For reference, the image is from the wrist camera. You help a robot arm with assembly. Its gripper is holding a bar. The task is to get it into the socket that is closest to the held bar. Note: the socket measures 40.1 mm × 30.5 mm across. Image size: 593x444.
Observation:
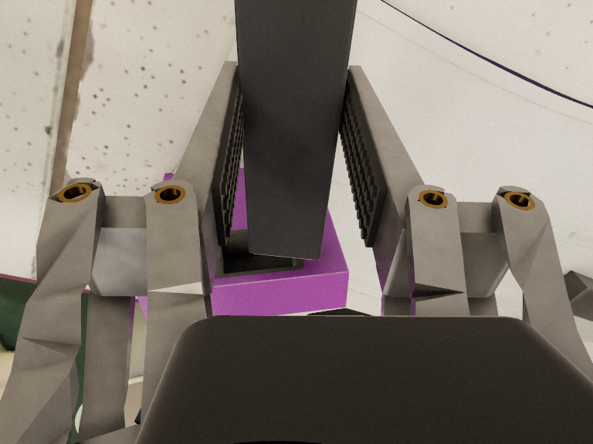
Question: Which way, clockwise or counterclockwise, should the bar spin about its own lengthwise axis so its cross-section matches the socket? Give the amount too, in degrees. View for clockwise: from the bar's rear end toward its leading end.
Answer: counterclockwise, 13°
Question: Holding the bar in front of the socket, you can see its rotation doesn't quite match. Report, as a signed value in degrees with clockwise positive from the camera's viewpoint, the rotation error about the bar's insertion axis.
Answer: +13 degrees
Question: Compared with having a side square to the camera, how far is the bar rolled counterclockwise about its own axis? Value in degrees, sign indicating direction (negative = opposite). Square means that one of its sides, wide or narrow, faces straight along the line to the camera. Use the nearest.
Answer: -4
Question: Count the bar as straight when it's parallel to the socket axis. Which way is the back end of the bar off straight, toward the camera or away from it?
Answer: Toward the camera, by 7°.
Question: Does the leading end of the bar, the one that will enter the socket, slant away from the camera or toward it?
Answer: away
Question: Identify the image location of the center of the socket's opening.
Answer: [256, 249]
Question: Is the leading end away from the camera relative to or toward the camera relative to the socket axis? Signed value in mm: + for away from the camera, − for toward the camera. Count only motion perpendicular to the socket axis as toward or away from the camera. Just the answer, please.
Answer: -6
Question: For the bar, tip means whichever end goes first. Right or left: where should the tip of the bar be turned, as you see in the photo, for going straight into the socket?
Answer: right
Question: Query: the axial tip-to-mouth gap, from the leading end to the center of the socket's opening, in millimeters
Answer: 12 mm
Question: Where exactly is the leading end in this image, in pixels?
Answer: [286, 238]
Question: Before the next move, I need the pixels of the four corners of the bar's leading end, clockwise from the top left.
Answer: [256, 217], [322, 224], [319, 261], [248, 254]
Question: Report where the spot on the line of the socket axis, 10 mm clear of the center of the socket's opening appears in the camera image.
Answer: [254, 235]
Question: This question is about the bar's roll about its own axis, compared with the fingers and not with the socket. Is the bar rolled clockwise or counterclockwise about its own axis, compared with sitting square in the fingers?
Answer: clockwise
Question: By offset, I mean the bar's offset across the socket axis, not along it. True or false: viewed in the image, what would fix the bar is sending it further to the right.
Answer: False
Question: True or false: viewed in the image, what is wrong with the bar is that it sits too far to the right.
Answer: True
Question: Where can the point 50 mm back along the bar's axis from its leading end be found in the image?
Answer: [290, 158]
